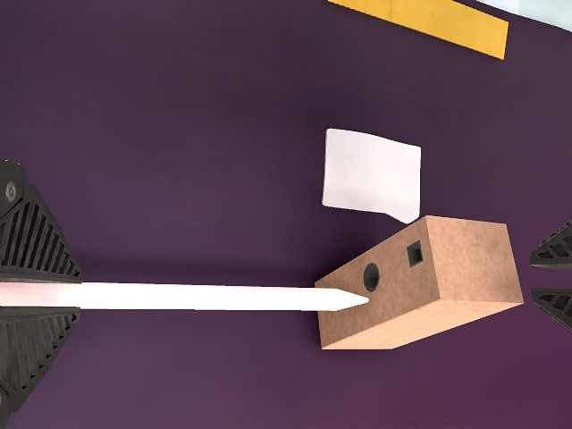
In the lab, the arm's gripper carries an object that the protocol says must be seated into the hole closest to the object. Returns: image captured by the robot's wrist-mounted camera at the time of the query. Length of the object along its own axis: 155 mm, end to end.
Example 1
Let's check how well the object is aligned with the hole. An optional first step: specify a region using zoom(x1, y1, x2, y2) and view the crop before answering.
zoom(270, 250, 390, 370)
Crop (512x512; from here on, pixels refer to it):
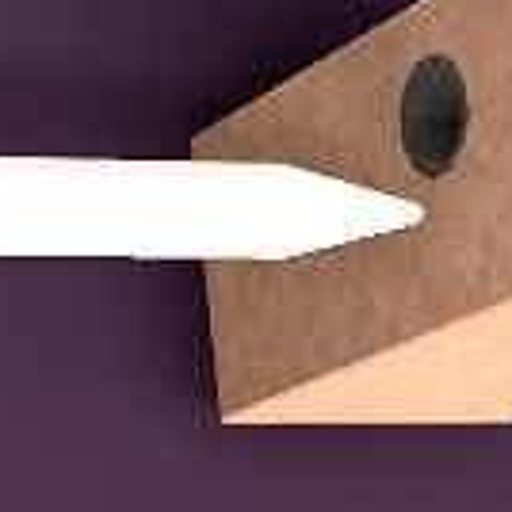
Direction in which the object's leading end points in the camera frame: [0.90, 0.07, 0.42]
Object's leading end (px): (421, 213)
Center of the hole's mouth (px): (433, 115)
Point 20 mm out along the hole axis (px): (252, 105)
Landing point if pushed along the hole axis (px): (434, 213)
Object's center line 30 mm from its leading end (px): (139, 208)
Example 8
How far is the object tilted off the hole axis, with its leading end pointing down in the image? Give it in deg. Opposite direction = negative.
-1
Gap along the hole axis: 1.5 mm
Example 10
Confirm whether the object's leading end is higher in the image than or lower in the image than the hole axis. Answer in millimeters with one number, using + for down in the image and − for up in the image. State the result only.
9.3
